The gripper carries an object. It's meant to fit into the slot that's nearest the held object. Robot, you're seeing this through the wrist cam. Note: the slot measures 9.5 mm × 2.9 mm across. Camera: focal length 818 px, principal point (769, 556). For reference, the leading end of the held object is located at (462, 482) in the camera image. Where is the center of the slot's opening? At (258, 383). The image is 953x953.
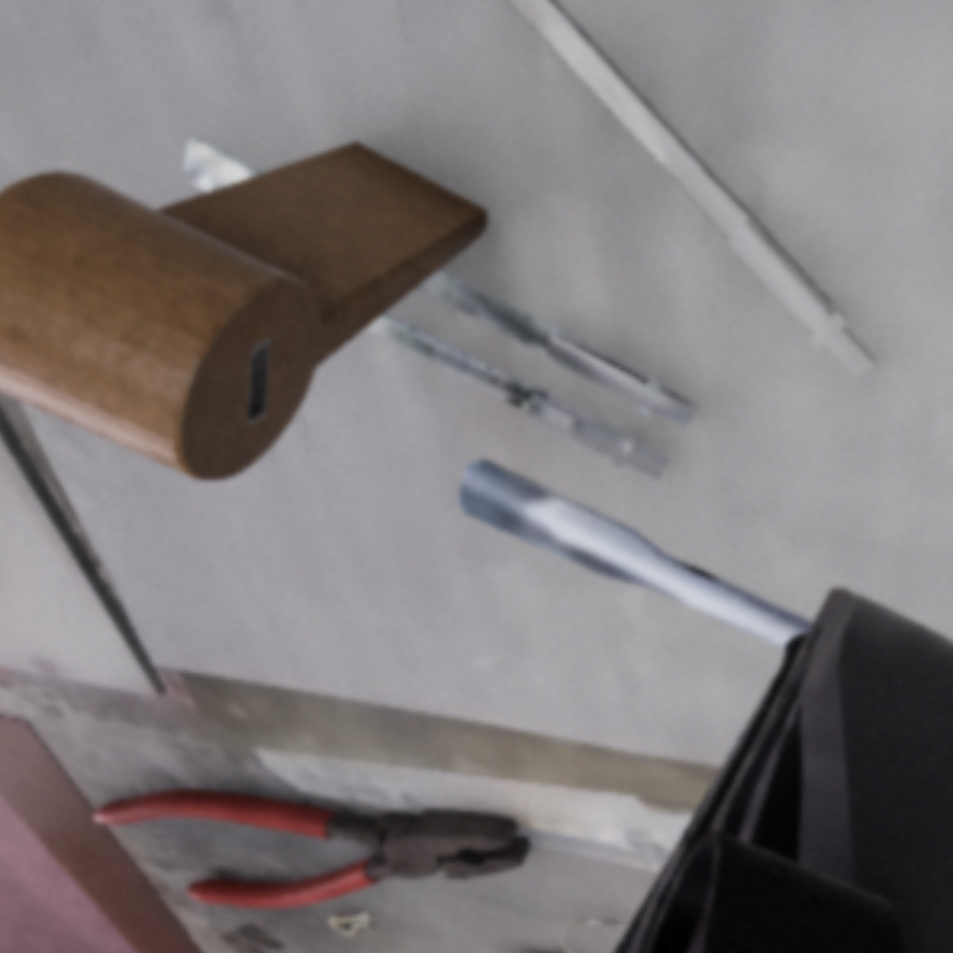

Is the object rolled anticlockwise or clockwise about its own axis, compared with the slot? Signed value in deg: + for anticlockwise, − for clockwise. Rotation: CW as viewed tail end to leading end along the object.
-3
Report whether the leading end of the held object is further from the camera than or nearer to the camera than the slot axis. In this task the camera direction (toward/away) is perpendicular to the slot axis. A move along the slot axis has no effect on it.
nearer
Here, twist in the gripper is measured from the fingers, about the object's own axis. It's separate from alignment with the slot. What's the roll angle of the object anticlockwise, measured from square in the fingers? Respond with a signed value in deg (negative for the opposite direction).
+5
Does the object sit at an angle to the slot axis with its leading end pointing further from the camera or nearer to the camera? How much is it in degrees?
0°
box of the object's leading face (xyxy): [453, 452, 472, 508]
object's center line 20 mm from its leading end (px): (628, 558)
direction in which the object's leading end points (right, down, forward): [-0.89, -0.42, -0.16]
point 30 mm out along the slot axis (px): (508, 501)
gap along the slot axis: 25.5 mm
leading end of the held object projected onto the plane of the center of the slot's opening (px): (234, 375)
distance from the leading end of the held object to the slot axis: 5.4 mm
